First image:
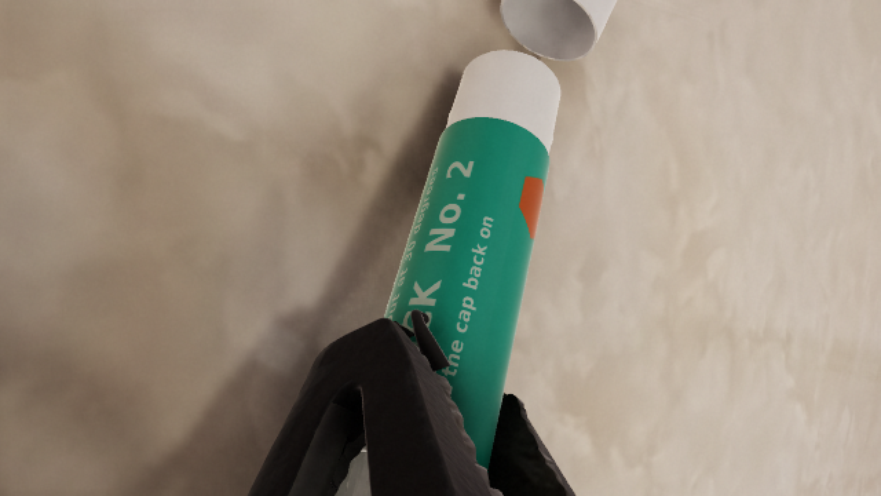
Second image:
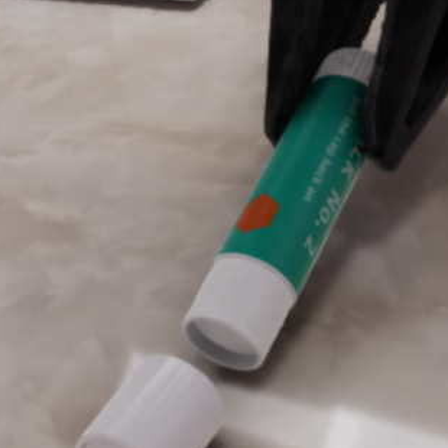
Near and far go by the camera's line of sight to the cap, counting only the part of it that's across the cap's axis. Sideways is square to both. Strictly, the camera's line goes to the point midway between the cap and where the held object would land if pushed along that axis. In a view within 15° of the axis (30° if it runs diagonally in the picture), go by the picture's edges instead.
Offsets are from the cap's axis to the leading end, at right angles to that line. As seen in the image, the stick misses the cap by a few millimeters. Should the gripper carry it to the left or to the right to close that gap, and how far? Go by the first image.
To the right, 0.6 mm
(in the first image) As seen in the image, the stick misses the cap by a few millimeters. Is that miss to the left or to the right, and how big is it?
To the left, 0.6 mm
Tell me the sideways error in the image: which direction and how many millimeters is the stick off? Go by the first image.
Left, 0.6 mm
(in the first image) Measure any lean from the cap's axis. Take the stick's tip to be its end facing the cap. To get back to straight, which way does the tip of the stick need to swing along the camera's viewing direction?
Toward the camera
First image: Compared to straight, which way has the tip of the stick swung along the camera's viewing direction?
Away from the camera
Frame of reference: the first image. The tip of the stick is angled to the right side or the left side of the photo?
It is angled to the left side.
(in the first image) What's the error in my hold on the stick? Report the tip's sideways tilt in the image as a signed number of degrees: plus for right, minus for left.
-9.9°
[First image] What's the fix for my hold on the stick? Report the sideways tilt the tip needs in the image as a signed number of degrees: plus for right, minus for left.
9.9°
